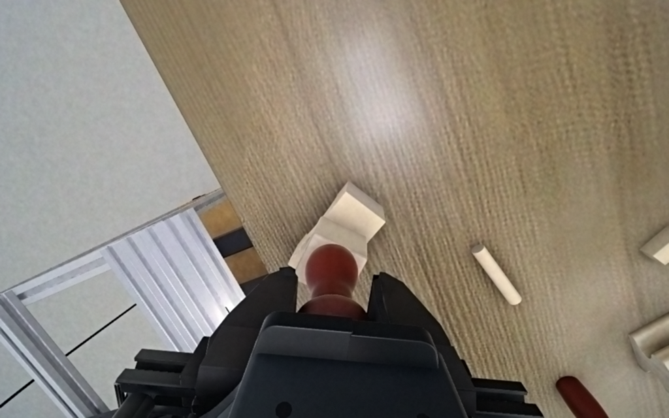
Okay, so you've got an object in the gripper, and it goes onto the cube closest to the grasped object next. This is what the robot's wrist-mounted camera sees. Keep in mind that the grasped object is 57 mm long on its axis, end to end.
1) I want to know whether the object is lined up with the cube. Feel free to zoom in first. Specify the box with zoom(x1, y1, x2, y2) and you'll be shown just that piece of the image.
zoom(240, 190, 420, 370)
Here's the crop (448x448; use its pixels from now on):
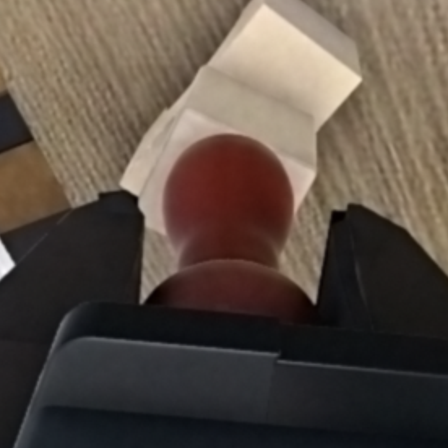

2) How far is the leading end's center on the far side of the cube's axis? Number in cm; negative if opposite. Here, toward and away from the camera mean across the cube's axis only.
-0.45

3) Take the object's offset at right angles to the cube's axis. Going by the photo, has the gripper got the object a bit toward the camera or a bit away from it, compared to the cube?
A bit toward the camera, 4.5 mm.

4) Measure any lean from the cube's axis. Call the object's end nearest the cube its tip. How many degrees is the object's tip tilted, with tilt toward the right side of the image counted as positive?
-6°

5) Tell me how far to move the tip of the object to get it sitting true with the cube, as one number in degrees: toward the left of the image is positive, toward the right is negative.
-6°
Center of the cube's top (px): [222, 198]
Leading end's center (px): [227, 186]
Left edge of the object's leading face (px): [168, 176]
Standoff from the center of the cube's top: 0.31 cm
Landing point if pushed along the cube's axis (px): [229, 179]
